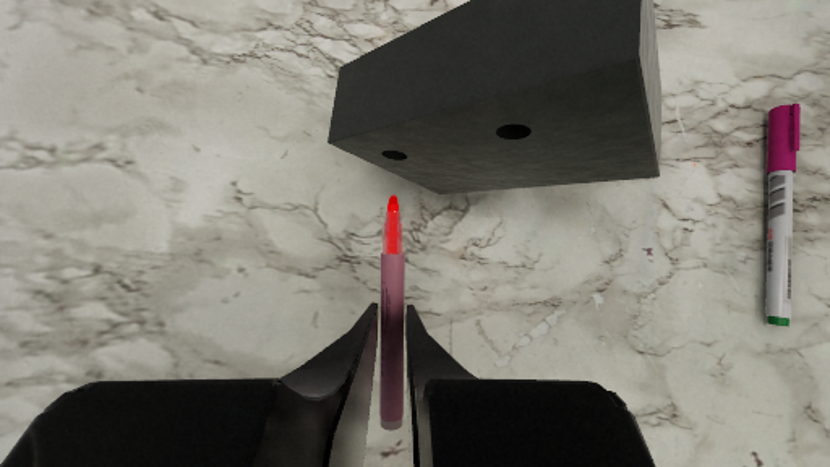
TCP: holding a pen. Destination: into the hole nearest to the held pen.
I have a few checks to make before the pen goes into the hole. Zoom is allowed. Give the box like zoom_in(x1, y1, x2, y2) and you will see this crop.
zoom_in(320, 70, 510, 260)
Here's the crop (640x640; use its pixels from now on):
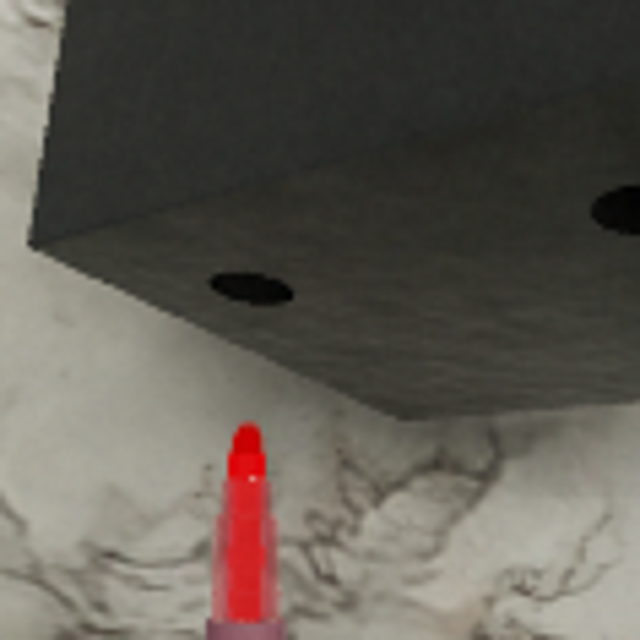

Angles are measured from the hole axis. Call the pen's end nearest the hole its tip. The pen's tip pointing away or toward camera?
toward

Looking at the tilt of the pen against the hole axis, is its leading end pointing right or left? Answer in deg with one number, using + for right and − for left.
-7

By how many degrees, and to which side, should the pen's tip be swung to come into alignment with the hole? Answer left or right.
7 degrees, right
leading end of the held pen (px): [247, 422]
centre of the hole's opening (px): [251, 289]
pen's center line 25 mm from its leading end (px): [246, 611]
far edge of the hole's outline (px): [249, 303]
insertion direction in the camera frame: [0.12, -0.98, 0.12]
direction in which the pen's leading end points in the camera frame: [0.01, -1.00, -0.04]
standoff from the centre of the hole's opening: 18.1 mm
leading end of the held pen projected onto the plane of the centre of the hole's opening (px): [264, 291]
